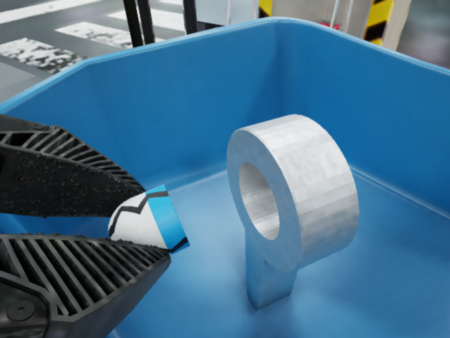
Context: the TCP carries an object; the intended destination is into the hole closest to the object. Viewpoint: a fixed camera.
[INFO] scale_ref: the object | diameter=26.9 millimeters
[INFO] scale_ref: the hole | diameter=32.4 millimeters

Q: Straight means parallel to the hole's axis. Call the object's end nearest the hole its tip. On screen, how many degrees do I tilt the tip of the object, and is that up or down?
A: 5°, down
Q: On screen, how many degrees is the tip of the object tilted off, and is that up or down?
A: 5°, up
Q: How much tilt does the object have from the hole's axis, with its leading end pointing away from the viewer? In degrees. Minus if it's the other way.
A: -7
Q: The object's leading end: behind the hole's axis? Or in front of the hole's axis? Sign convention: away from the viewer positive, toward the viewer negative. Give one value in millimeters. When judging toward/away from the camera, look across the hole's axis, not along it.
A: 10.7
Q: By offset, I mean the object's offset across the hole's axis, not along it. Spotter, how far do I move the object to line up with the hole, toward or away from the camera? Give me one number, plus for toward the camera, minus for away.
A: +10.7 mm
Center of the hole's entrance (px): (257, 201)
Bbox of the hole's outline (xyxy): [238, 162, 279, 240]
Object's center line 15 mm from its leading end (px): (141, 230)
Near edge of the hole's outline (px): (273, 196)
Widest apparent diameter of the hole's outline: 82 px
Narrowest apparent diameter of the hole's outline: 31 px
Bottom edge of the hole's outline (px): (271, 240)
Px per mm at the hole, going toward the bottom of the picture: 2.5
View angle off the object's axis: 90 deg
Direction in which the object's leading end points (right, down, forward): [0.90, -0.39, 0.20]
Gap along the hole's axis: 30.6 mm
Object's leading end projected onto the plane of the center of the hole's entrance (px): (244, 191)
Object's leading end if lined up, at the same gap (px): (185, 227)
